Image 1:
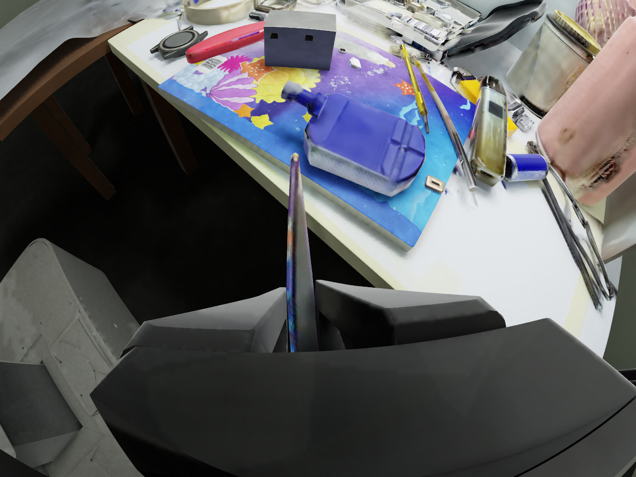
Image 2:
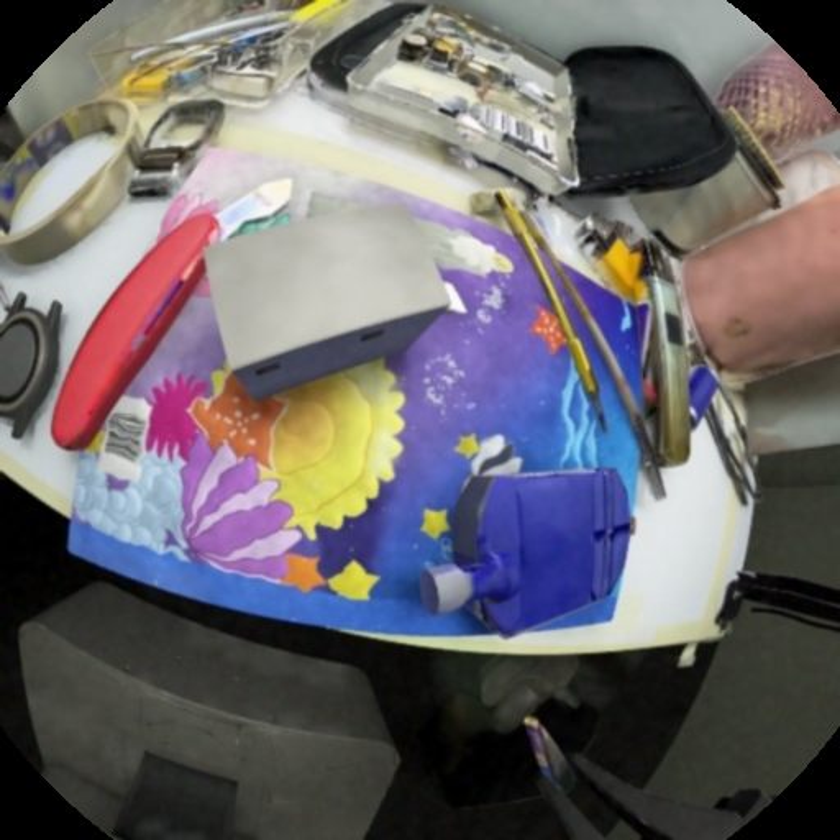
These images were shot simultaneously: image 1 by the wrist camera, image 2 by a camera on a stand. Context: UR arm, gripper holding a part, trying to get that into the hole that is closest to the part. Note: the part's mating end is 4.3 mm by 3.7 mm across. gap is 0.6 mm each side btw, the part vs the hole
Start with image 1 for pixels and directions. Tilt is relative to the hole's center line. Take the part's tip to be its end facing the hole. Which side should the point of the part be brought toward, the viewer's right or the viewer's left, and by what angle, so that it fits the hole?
The viewer's right, 7°

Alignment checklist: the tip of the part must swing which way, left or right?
right

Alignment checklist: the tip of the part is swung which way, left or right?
left

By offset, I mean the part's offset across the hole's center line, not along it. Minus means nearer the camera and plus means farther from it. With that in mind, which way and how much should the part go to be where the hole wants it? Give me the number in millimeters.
+7 mm

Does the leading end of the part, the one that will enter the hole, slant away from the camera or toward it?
toward

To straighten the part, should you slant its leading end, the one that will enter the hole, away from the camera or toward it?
away

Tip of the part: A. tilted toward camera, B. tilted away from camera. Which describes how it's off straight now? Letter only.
A
